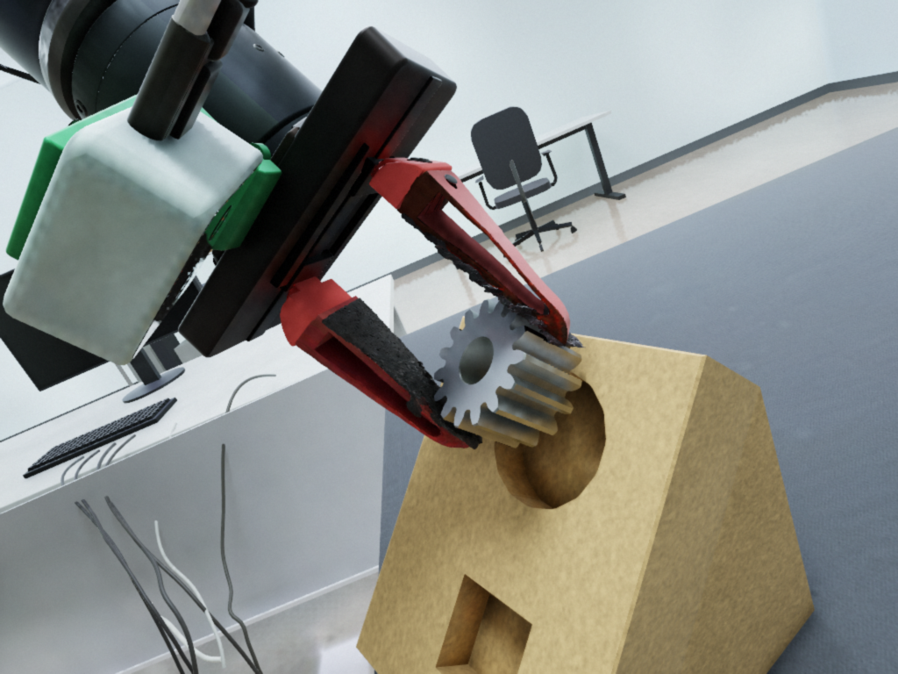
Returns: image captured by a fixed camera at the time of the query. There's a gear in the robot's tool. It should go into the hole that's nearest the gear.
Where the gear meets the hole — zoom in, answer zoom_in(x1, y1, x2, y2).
zoom_in(370, 210, 740, 580)
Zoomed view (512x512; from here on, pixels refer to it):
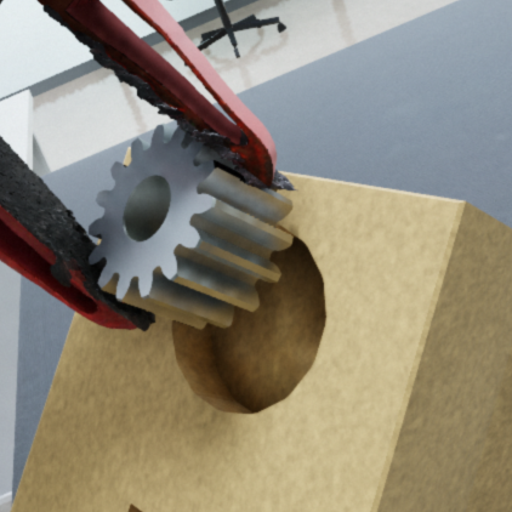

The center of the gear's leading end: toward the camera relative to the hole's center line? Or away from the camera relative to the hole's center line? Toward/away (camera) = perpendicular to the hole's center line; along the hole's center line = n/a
Away

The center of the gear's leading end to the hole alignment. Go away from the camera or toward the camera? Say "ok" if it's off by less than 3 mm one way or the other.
Toward

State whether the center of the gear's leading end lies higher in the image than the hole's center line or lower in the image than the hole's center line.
Higher

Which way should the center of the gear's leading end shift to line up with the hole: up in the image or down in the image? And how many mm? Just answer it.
14.6 mm down

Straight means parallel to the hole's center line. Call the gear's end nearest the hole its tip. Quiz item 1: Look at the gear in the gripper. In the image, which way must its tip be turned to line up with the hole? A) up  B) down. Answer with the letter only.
A

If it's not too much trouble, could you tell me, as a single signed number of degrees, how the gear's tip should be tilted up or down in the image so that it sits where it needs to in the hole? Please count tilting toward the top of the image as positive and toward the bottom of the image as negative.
+3°

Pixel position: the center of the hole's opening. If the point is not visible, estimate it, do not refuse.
x=242, y=314

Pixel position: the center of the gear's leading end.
x=223, y=243

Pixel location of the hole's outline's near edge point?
x=321, y=343

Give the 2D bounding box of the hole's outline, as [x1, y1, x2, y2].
[171, 221, 325, 413]

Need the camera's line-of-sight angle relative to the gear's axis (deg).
48

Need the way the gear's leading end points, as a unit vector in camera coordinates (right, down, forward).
[0.77, 0.35, 0.54]

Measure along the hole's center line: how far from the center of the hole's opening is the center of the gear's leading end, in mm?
3.7 mm

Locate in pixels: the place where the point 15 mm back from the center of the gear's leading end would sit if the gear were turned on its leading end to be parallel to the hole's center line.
x=181, y=227

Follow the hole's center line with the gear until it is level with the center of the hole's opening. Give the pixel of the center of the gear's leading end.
x=233, y=246

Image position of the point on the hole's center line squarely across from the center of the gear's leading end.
x=232, y=311
